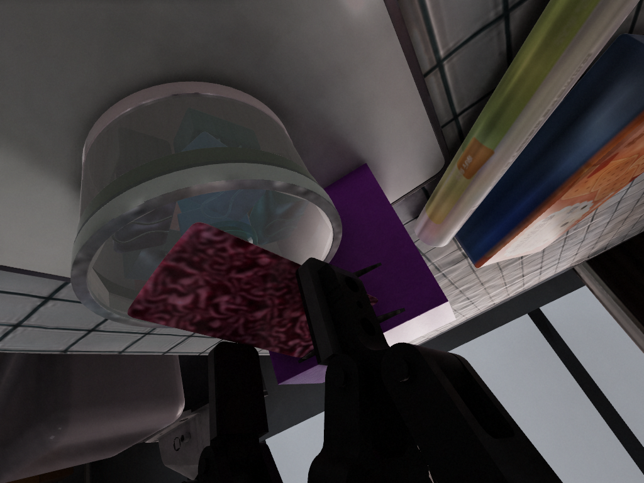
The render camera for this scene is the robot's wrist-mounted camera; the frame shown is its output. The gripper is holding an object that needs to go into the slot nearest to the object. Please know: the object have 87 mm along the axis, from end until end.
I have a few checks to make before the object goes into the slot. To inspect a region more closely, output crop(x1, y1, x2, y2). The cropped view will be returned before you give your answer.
crop(60, 93, 450, 483)
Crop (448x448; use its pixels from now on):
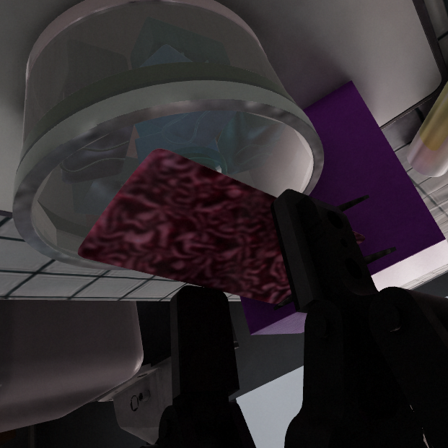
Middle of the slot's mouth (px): (331, 276)
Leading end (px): (319, 272)
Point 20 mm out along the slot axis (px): (314, 270)
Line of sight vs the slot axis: 20°
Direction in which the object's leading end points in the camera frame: [0.74, 0.39, 0.55]
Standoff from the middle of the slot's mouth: 1.37 cm
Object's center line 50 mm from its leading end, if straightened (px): (261, 253)
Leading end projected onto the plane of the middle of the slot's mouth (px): (330, 276)
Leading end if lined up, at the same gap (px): (320, 272)

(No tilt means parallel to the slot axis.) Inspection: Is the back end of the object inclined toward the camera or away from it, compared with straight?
The back end is inclined 26° away from the camera.

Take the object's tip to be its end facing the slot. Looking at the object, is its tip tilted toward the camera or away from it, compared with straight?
toward
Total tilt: 26°
